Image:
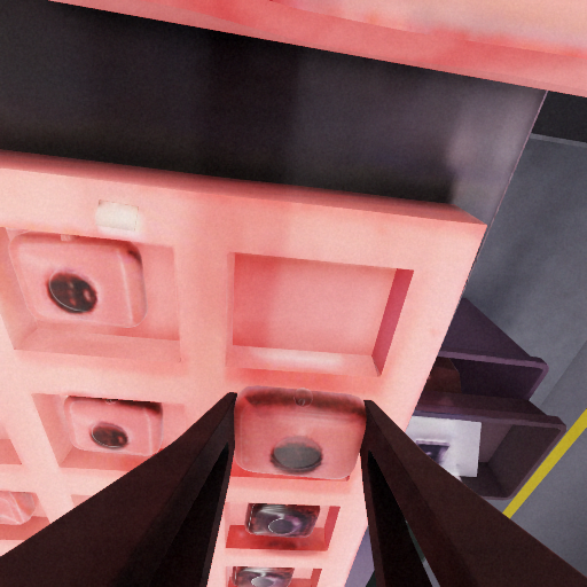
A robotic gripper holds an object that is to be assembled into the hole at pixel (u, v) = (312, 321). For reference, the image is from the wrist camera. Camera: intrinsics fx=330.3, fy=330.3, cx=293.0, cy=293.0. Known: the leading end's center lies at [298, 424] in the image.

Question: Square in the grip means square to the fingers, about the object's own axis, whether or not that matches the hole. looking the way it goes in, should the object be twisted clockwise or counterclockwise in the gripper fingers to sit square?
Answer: counterclockwise
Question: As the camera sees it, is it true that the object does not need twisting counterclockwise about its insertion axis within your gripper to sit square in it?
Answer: No
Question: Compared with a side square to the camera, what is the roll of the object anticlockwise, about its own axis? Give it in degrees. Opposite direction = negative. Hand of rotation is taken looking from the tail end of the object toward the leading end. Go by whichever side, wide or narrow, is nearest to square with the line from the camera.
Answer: -4
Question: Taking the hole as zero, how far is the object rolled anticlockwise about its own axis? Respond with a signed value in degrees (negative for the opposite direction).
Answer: +1
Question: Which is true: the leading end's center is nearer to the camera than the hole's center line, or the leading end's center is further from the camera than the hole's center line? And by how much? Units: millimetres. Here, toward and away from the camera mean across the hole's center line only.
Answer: 25.5 mm further
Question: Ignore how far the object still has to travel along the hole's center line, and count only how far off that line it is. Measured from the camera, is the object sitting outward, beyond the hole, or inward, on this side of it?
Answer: Outward
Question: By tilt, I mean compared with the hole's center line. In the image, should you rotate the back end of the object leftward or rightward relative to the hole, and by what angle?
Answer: Rightward, 3°
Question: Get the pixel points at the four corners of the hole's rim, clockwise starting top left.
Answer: [226, 250], [414, 268], [380, 377], [224, 367]
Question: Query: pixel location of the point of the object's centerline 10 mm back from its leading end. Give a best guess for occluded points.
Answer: [297, 451]
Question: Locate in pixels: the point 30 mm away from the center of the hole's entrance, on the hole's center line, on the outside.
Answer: [320, 381]
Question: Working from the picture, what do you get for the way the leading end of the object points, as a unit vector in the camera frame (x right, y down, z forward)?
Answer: [0.04, -0.49, 0.87]
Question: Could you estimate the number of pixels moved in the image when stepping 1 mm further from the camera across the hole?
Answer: 2.3
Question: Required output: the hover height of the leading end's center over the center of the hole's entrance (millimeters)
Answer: 22.6
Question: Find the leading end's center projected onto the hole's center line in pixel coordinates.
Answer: [317, 363]
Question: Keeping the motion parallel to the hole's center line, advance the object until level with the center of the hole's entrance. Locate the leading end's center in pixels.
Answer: [296, 376]
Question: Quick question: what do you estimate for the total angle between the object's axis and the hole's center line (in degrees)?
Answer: 4
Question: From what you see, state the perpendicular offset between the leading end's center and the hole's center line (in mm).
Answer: 26.7
